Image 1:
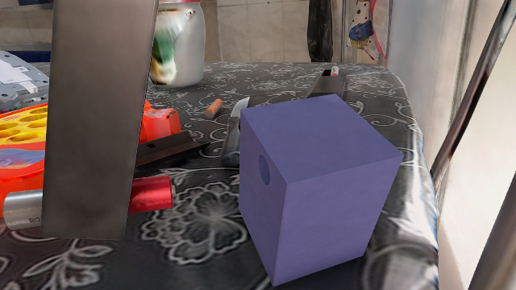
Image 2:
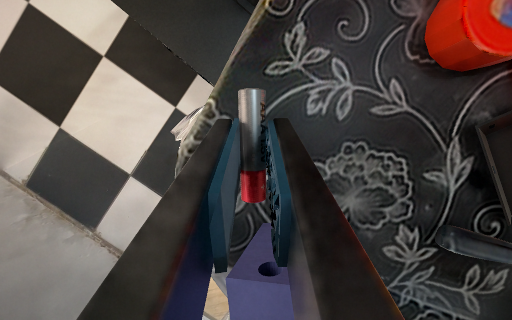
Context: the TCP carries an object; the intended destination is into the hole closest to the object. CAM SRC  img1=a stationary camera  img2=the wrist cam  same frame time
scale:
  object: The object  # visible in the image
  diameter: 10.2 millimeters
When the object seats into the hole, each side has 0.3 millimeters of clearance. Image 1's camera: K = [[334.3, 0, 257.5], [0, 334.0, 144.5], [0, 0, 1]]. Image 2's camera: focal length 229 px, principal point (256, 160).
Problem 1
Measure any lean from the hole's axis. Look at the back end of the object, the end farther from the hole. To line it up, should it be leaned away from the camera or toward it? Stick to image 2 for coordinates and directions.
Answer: Away

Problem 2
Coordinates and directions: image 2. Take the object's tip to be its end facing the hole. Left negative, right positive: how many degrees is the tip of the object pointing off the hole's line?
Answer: -5°

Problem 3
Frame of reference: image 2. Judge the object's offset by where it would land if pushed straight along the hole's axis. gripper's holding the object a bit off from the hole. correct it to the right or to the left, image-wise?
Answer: to the right

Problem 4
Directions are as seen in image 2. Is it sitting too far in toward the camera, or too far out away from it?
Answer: Too far in toward the camera

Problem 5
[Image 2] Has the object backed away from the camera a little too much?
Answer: No
